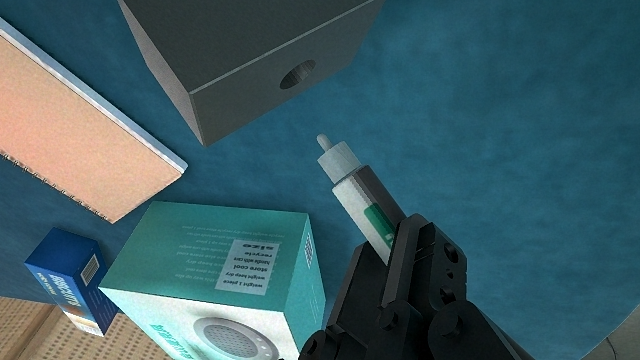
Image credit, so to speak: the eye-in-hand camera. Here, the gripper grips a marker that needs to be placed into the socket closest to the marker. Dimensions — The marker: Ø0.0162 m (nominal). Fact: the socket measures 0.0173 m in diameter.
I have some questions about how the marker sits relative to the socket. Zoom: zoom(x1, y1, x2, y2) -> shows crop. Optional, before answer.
zoom(120, 0, 400, 280)
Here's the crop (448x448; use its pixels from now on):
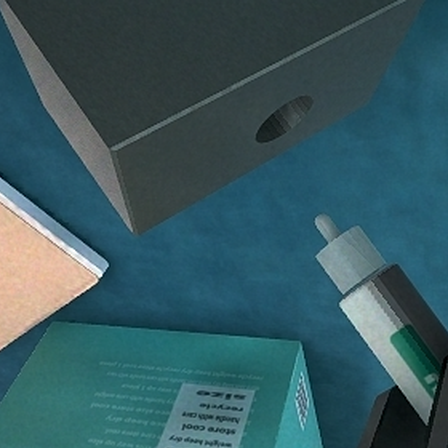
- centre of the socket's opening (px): [284, 120]
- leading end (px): [318, 215]
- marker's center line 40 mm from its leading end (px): [422, 357]
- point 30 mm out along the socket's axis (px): [356, 218]
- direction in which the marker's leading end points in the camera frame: [-0.58, -0.81, 0.07]
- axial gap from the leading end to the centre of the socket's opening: 25.2 mm
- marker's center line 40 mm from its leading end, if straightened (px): [421, 358]
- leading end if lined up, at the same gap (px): [344, 202]
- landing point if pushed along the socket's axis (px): [255, 128]

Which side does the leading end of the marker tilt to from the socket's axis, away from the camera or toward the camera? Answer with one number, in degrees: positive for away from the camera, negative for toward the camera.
1

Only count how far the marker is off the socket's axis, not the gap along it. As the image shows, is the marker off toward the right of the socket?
No

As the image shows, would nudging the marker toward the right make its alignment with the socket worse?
No

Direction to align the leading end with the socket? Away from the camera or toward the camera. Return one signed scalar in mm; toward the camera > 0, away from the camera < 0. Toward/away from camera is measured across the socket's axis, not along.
-7.9

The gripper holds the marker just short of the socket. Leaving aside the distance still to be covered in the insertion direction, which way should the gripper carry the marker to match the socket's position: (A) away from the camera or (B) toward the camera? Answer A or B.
A
